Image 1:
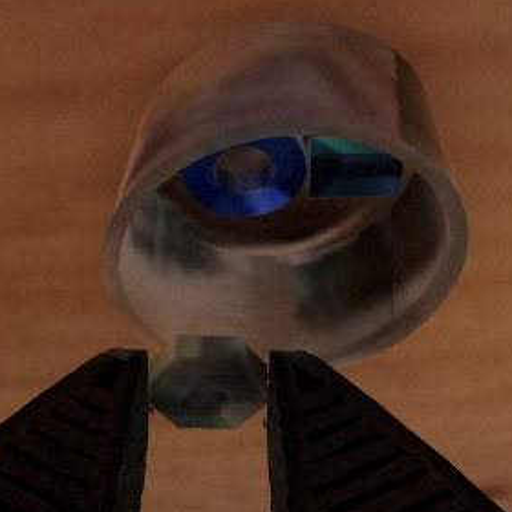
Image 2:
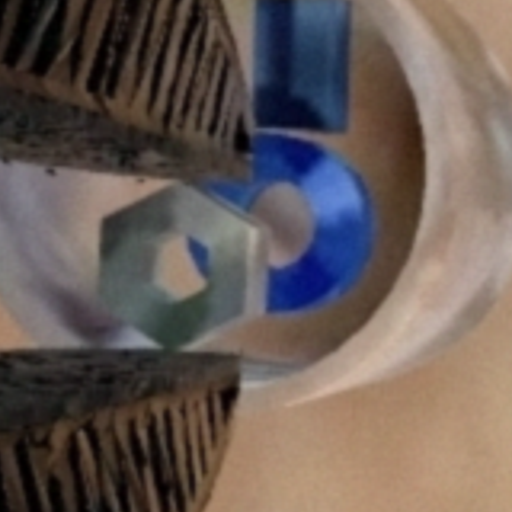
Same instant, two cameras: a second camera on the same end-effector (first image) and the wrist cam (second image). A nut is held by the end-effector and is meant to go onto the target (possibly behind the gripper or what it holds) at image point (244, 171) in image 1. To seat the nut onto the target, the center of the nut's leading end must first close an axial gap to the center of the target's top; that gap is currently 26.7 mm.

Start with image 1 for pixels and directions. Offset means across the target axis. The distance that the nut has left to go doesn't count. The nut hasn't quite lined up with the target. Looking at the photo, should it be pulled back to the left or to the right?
It should be pulled back to the right.
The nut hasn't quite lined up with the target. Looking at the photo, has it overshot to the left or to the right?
It has overshot to the left.
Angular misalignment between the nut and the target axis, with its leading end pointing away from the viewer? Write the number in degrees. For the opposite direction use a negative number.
-5
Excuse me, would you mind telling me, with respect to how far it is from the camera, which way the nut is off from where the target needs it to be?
Too far from the camera
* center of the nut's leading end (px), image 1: (208, 364)
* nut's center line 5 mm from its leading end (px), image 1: (207, 403)
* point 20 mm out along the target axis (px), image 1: (249, 287)
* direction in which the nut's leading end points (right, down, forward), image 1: [0.04, -0.71, 0.71]
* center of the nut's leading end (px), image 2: (195, 266)
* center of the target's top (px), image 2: (271, 223)
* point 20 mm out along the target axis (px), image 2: (171, 209)
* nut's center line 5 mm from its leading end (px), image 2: (172, 265)
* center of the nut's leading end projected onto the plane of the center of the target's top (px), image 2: (326, 278)
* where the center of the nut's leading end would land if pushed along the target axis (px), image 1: (208, 203)
